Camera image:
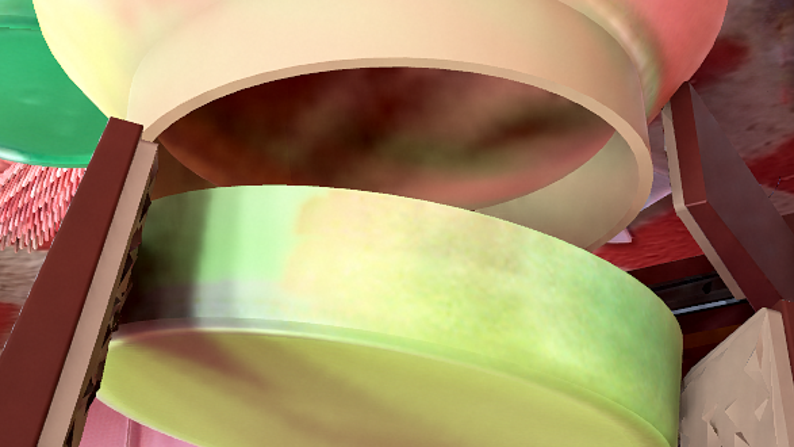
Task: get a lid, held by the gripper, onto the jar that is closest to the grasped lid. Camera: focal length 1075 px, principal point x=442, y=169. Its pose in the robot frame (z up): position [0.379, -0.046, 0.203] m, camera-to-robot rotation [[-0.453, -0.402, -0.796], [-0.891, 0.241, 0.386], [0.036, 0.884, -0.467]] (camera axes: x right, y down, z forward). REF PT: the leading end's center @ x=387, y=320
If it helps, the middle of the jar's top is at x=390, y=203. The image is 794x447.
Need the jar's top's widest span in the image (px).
535
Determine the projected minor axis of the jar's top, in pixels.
240
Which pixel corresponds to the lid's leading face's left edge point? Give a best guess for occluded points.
x=104, y=278
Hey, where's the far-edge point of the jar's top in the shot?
x=391, y=298
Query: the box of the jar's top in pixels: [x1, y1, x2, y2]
[120, 57, 655, 298]
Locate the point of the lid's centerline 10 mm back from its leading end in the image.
x=375, y=387
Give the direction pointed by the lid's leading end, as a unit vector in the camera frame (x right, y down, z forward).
[0.14, -0.88, 0.46]
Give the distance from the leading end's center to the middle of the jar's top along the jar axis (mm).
17.0
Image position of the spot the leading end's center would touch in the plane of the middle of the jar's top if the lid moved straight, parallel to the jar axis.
x=386, y=215
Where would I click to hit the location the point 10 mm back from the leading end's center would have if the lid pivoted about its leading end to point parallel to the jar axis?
x=388, y=387
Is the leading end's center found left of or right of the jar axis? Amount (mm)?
0.6 mm left
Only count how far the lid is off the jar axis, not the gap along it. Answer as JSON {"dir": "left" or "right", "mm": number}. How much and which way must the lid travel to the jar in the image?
{"dir": "right", "mm": 0.6}
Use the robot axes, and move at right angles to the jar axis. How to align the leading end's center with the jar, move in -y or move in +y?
-y
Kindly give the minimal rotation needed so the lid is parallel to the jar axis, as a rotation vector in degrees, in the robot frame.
[9, -5, 0]
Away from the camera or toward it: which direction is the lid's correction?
Toward the camera.
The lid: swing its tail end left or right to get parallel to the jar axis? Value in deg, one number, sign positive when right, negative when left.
10
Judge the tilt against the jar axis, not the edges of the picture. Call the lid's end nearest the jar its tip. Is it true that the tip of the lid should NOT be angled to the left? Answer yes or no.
no
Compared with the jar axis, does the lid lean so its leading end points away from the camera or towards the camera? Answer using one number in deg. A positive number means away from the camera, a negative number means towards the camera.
-1
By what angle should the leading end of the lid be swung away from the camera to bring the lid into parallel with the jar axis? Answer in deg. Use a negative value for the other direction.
1
